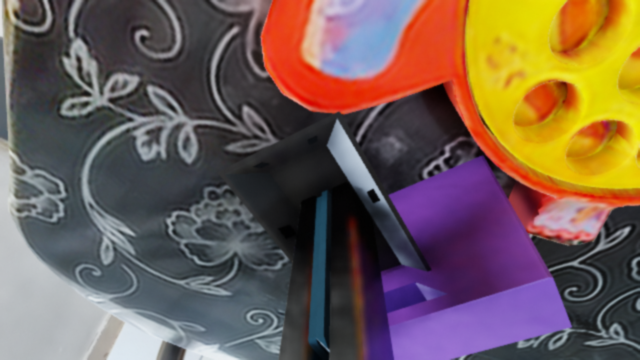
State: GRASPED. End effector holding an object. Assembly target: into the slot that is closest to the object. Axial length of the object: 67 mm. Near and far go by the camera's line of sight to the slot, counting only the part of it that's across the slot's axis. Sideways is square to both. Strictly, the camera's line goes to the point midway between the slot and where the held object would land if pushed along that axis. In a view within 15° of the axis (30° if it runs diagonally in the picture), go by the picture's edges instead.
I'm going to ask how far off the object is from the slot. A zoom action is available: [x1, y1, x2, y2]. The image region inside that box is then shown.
[210, 30, 540, 360]
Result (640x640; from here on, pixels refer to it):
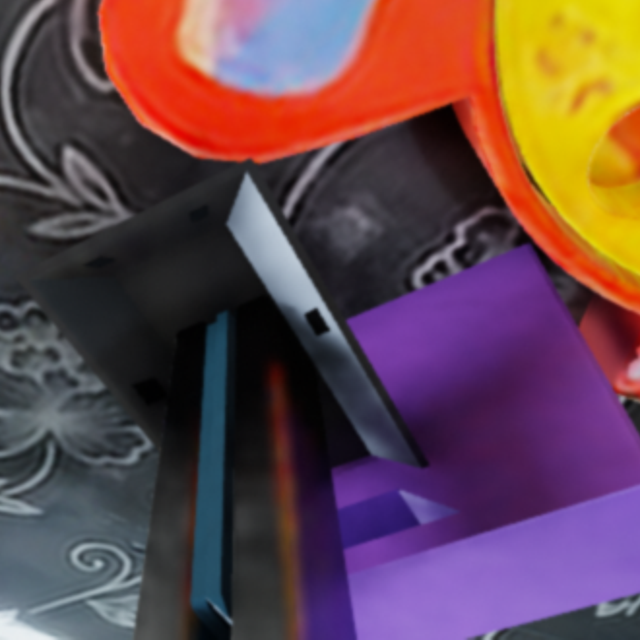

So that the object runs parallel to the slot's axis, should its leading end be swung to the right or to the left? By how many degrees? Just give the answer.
1° right

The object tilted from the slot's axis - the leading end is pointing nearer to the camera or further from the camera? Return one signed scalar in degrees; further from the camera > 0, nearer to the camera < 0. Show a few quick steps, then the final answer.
Leading end at (322, 484)
50 mm back along its center line: (187, 289)
If it were straight, that would be at (182, 295)
The difference has a component of 2.1 px further from the camera
At about 2.91 px/mm, that's 2.1 / 2.91 = 0.7 mm
Its back end leans asin(0.7 / 50) = 1° that way, so its leading end points nearer to the camera
So: -1

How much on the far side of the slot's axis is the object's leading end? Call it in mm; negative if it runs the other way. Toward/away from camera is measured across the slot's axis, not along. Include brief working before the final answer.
Leading end at (322, 484), slot at (344, 527)
Gap along the axis ≈ 2.6 mm
Pushed straight in, it lands at (328, 492)
Its miss has a component of 37.4 px further from the camera
Scale that way ≈ 4.11 px/mm
Offset = 37.4 / 4.11 = 9.1 mm
So: 9.1
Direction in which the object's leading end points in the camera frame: [0.50, 0.73, 0.46]
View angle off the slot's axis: 42°
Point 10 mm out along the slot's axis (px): (320, 494)
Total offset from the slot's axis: 9.2 mm
